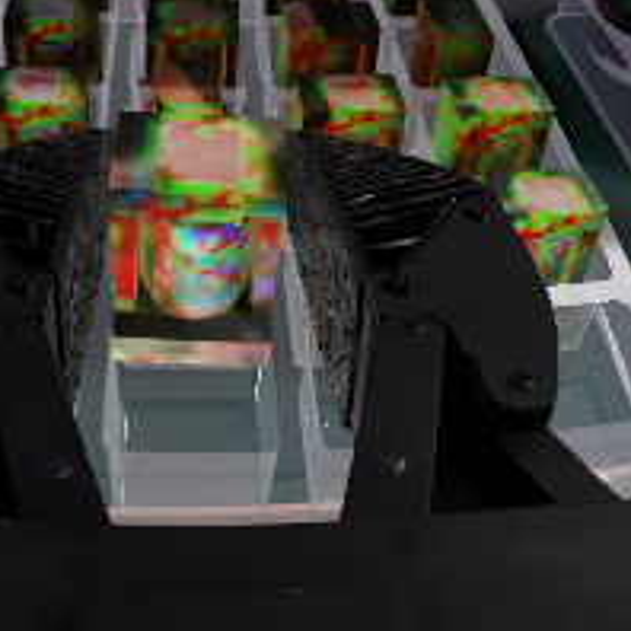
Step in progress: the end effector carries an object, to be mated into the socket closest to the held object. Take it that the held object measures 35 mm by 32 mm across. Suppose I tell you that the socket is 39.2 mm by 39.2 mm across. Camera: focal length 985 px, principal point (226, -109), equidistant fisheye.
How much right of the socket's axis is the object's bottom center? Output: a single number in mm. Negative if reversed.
-0.5
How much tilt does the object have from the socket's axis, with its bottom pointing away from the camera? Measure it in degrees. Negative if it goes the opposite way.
+8.0
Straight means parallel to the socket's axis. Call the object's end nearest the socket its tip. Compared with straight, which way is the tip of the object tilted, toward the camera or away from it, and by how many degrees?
Away from the camera, 8.0°
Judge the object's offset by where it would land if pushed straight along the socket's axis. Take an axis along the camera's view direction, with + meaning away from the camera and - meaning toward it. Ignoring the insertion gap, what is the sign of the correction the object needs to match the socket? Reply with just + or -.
-
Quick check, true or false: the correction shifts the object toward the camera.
True
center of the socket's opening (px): (191, 383)
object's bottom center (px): (192, 309)
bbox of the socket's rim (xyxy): [101, 320, 283, 451]
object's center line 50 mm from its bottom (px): (198, 159)
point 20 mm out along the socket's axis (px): (194, 330)
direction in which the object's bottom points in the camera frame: [-0.05, 0.85, 0.52]
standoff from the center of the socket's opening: 24.8 mm
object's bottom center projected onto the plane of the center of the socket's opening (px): (190, 376)
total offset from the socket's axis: 2.2 mm
